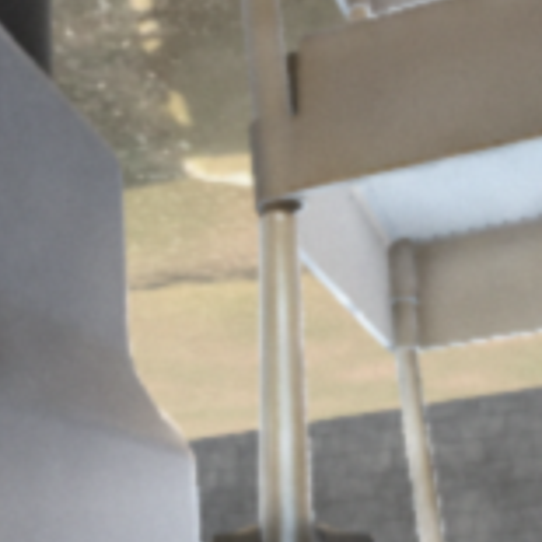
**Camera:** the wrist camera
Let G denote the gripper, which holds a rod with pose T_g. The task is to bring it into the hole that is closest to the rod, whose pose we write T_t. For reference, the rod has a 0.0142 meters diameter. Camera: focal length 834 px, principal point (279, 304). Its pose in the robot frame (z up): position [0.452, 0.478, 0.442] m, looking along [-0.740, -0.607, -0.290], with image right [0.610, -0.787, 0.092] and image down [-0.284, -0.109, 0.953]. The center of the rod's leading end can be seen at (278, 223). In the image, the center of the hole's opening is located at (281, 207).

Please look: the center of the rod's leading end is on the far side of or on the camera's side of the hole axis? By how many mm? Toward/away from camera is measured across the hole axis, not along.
Can't tell exactly from this view: somewhere between 4.0 mm to the camera's side and 9.0 mm to the far side. A closer look or another angle would help.

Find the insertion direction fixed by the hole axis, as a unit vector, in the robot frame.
[0.00, 0.00, -1.00]

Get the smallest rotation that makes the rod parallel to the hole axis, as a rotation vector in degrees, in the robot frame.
[15, -14, 0]

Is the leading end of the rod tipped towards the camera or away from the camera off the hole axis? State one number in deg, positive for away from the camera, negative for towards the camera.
+20

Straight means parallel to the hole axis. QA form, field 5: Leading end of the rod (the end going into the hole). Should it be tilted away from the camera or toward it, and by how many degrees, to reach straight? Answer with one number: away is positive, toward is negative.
-20°

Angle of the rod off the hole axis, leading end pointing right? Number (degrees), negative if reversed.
+3

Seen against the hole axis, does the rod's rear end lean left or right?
left

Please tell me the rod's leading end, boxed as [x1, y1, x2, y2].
[258, 209, 298, 236]

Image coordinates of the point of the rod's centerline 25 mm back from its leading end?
(279, 277)

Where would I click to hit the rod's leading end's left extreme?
(258, 224)

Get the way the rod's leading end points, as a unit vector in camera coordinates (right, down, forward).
[-0.02, -0.80, 0.60]

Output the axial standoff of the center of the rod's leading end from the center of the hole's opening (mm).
3.8 mm

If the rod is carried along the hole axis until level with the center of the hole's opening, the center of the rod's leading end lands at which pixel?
(277, 213)

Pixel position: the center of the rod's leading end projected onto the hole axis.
(282, 217)
